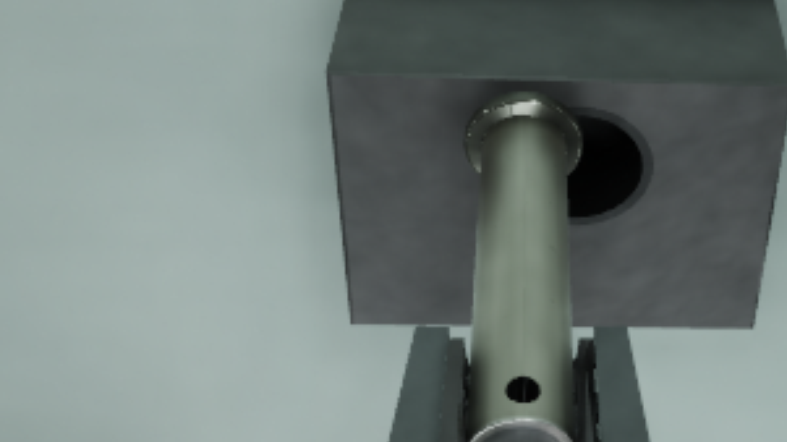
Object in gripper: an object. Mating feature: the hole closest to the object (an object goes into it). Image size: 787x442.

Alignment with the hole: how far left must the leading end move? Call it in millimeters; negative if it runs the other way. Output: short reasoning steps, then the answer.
Leading end at (523, 137), hole at (576, 168)
Gap along the axis ≈ 0.2 mm
Pushed straight in, it lands at (523, 136)
Its miss has a component of 53.4 px left
Scale that way ≈ 6.18 px/mm
Offset = 53.4 / 6.18 = 8.6 mm
Final answer: -8.6
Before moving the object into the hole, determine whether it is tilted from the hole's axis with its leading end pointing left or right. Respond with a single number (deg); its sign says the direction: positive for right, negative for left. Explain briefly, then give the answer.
Leading end at (523, 137)
50 mm back along its center line: (522, 373)
If it were straight, that would be at (514, 375)
The difference has a component of 7.5 px right
At about 7.73 px/mm, that's 7.5 / 7.73 = 1.0 mm
Its tail end leans asin(1.0 / 50) = 1° that way, so its leading end points left
Final answer: -1
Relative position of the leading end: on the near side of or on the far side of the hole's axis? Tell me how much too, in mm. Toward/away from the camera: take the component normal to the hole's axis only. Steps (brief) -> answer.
Leading end at (523, 137), hole at (576, 168)
Gap along the axis ≈ 0.2 mm
Pushed straight in, it lands at (523, 136)
Its miss has a component of 31.0 px to the near side
Scale that way ≈ 4.81 px/mm
Offset = 31.0 / 4.81 = 6.4 mm
Final answer: near side, 6.4 mm
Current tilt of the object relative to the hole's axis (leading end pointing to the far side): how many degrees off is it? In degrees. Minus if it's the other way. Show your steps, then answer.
Leading end at (523, 137)
50 mm back along its center line: (522, 373)
If it were straight, that would be at (514, 375)
The difference has a component of 1.7 px to the near side
At about 5.23 px/mm, that's 1.7 / 5.23 = 0.3 mm
Its tail end leans asin(0.3 / 50) = 0° that way
Final answer: 0
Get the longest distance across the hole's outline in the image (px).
132 px
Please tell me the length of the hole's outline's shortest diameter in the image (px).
101 px
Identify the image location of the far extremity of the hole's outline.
(575, 217)
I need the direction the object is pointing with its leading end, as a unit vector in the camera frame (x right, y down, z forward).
[-0.07, -0.60, 0.80]
